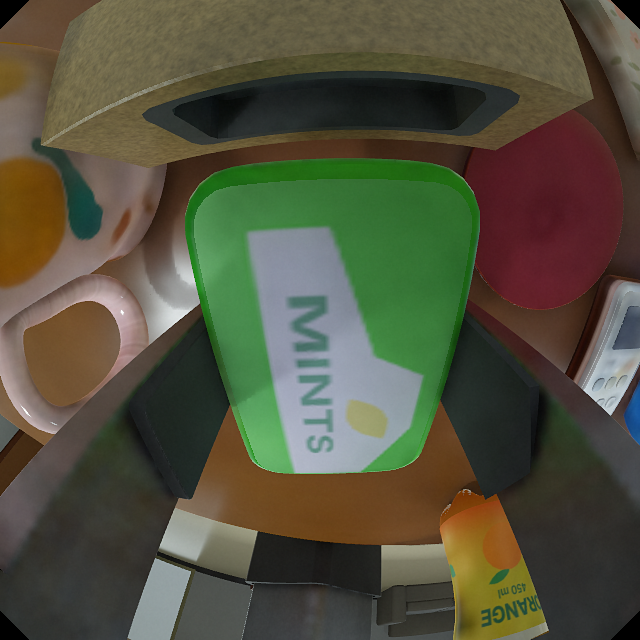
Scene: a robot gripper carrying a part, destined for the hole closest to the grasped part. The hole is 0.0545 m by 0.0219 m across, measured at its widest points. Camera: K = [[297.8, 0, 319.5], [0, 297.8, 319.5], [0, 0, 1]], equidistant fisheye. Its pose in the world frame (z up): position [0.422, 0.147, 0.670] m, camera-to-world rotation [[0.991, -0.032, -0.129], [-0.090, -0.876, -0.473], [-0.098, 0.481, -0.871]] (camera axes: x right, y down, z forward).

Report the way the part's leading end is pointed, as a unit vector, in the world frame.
[0.06, 1.00, 0.05]
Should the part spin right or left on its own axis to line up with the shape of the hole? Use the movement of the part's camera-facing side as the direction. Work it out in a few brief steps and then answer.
Across its leading end, its midline runs from [217, 168] to [443, 163]
Matched to the hole, that would run from [220, 168] to [447, 164]
So it's rolled about 5° right
=> left
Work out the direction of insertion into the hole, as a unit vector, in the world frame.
[0.04, 0.97, -0.23]
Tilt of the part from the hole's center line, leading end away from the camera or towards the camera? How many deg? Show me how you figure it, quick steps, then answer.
If it were straight, the part would be seen about 75° from end-on
It's seen about 91° from end-on
Its tail end leans 91 - 75 = 16° away from the camera, so its leading end points towards the camera
=> towards, 16°
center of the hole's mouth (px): [328, 106]
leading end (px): [331, 158]
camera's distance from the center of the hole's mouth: 6.0 cm
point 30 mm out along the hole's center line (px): [331, 263]
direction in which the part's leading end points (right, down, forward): [-0.04, -0.85, -0.52]
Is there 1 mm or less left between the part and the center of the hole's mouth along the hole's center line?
no
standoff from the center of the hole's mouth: 10.7 mm
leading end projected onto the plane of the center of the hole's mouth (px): [329, 106]
